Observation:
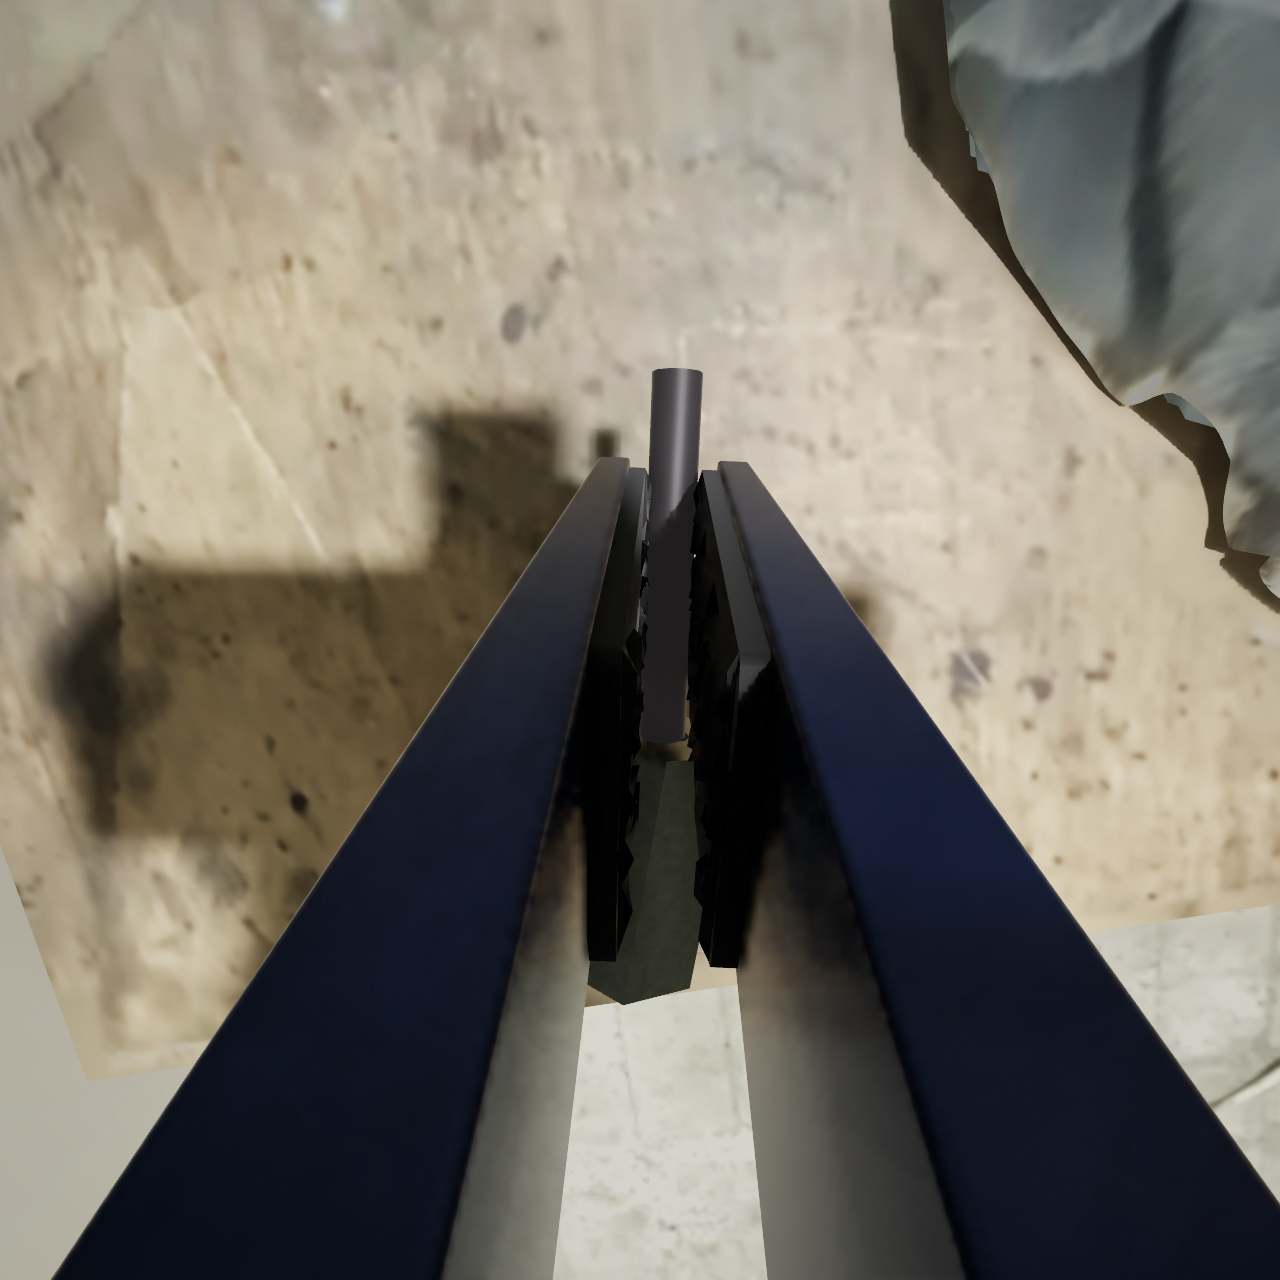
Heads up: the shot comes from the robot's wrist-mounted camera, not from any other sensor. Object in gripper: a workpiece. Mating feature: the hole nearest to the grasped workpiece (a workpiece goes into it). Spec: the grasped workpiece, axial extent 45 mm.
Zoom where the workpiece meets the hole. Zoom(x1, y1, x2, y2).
zoom(490, 460, 820, 790)
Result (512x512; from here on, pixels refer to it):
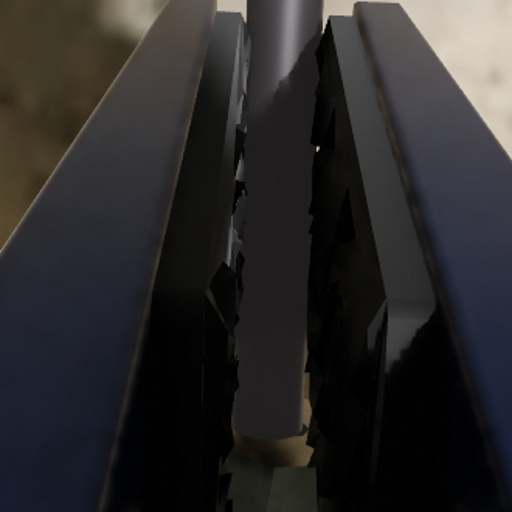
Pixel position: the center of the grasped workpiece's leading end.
[266, 427]
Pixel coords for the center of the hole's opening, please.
[272, 423]
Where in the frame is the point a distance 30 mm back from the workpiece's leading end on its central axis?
[282, 65]
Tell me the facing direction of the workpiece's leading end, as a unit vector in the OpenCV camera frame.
[-0.03, 0.98, 0.21]
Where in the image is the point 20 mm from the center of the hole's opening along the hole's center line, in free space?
[311, 201]
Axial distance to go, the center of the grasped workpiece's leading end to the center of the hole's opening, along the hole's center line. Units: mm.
1.1 mm
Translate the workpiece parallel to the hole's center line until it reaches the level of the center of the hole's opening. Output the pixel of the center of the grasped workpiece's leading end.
[264, 439]
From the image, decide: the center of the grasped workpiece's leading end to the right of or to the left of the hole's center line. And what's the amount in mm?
Left, 0.4 mm
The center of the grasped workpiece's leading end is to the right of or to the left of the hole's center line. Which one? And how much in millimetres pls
Left, 0.4 mm
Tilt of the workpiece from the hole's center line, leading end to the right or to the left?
Right
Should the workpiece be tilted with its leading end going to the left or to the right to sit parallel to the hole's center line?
Left
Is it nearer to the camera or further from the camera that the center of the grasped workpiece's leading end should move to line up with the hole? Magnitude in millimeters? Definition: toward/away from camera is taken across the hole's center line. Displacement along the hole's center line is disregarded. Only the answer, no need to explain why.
Further, 4.5 mm
